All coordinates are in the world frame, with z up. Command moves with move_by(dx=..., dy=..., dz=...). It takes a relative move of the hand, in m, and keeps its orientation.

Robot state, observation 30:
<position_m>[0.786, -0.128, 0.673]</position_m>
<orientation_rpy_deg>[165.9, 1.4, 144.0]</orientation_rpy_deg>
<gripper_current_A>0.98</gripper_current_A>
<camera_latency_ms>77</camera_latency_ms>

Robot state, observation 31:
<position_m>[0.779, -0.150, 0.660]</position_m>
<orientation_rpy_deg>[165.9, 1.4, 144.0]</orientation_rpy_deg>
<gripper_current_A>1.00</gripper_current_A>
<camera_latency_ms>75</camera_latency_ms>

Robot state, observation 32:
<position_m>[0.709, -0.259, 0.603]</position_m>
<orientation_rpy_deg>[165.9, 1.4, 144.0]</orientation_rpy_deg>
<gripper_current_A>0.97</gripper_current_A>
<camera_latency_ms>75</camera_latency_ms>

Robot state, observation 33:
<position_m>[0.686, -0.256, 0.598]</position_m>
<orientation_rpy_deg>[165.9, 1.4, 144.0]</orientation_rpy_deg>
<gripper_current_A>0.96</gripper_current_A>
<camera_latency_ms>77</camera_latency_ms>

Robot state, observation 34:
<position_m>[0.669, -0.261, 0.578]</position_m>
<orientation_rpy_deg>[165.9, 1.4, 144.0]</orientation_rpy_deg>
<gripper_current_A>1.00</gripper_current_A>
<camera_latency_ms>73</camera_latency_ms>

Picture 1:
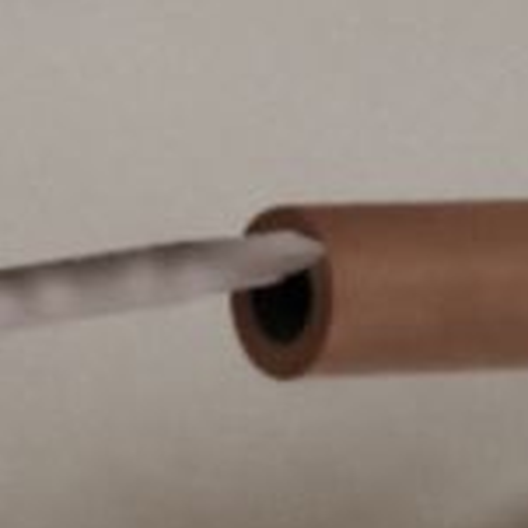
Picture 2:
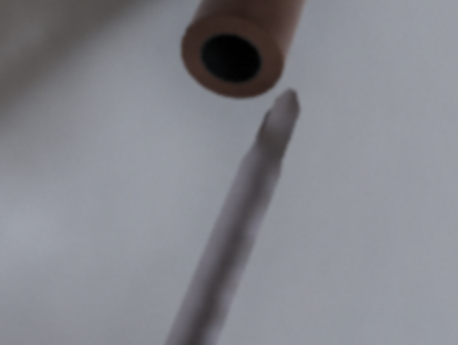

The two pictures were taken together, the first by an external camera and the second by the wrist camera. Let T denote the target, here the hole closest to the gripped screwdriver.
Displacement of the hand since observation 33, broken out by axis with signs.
[-0.017, -0.005, -0.020]
